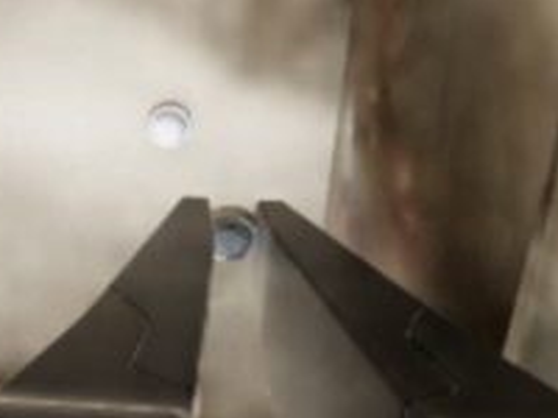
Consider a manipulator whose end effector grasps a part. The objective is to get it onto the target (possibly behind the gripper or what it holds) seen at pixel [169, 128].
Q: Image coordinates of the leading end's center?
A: (228, 227)
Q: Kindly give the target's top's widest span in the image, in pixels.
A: 45 px
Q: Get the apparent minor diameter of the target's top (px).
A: 41 px
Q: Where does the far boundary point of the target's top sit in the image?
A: (172, 148)
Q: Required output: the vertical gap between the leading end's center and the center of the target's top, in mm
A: 28.4 mm
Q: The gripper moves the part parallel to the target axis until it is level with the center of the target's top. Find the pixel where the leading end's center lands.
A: (212, 150)
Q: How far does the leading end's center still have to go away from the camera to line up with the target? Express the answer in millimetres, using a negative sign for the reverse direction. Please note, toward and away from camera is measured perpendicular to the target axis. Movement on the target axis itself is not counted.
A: -6.0
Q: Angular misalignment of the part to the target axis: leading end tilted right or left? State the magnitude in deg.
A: Can't tell exactly from this view: somewhere between 19 deg left and 15 deg right. I'd look again from closer, or from another side.
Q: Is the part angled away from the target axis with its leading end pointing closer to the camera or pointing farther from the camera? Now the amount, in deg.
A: Unclear from this view: somewhere between 27 deg closer and 10 deg farther. I'd look again from closer, or from another side.
